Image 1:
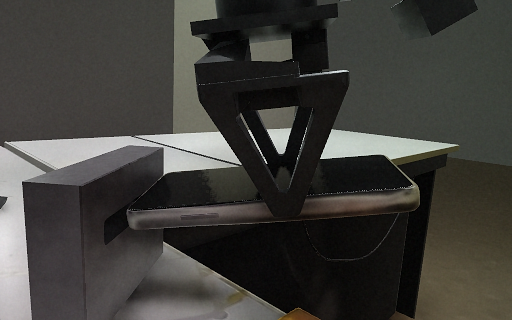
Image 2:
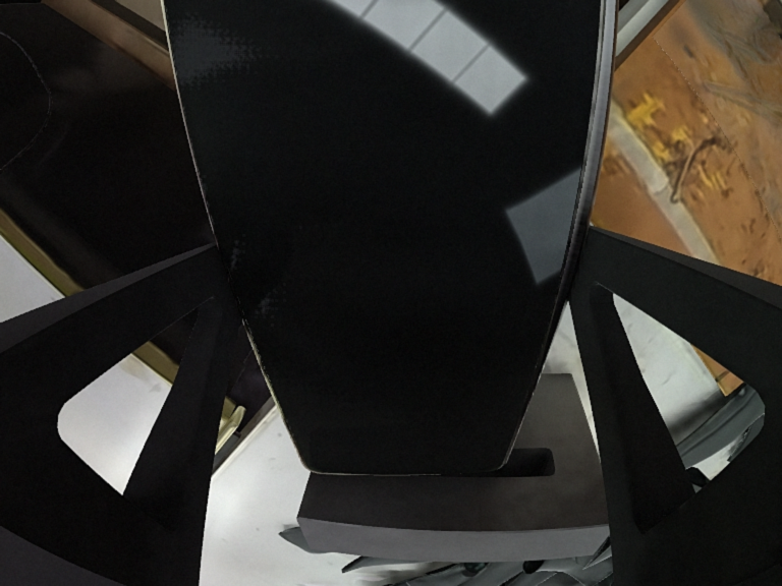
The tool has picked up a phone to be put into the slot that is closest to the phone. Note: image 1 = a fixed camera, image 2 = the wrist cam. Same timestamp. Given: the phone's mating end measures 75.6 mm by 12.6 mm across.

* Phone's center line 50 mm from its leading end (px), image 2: (403, 383)
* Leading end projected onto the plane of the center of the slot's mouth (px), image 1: (146, 197)
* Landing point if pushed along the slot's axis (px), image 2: (405, 464)
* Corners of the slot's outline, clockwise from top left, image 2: (359, 442), (551, 447), (556, 475), (353, 471)
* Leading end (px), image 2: (405, 463)
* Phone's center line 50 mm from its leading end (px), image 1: (221, 191)
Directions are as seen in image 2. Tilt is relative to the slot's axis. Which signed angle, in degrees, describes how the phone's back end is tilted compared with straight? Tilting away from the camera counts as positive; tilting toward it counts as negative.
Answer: -9.1°
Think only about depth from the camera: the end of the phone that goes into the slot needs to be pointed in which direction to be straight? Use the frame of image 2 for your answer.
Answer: Toward the camera
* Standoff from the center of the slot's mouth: 1 mm
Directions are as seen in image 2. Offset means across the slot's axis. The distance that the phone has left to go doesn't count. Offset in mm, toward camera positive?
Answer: 2 mm
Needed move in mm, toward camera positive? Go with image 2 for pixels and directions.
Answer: -2 mm
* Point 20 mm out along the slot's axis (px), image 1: (166, 212)
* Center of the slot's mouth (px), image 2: (456, 462)
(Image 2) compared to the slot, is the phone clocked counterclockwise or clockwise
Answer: counterclockwise
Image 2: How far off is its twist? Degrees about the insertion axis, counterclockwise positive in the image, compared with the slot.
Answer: +5.0
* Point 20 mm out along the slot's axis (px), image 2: (460, 428)
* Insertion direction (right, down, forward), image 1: [-1.00, -0.07, 0.07]
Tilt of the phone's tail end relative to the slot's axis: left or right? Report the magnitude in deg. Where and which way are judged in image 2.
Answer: Right, 0.8 degrees
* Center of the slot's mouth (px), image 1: (134, 210)
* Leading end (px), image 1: (147, 197)
